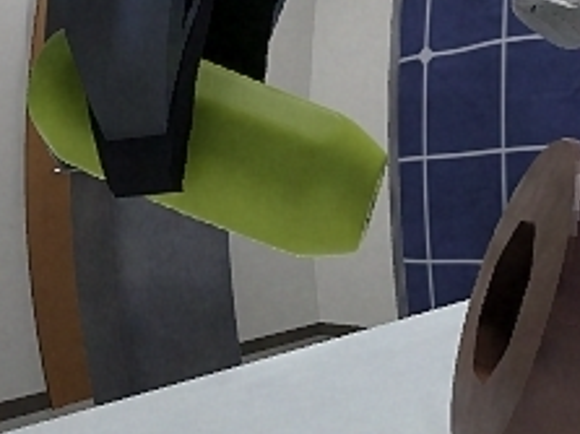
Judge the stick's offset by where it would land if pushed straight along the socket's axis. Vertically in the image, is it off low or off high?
High

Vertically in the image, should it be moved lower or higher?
Lower

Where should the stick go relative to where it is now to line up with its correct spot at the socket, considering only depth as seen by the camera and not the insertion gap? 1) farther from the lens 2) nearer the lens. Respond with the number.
2

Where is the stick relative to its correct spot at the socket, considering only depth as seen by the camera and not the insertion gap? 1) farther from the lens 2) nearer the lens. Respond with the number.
1

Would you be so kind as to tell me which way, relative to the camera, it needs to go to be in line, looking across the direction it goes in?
Toward the camera

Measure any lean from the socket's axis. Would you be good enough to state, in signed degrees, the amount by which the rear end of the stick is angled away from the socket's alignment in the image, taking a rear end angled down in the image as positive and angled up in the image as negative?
+2°

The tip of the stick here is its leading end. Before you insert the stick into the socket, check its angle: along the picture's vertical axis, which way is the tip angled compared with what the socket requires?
Up

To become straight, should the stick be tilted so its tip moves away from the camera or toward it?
It should be tilted so its tip moves away from the camera.

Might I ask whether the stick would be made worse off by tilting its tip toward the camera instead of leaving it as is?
Yes

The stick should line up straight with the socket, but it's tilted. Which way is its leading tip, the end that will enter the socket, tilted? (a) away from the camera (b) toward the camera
b
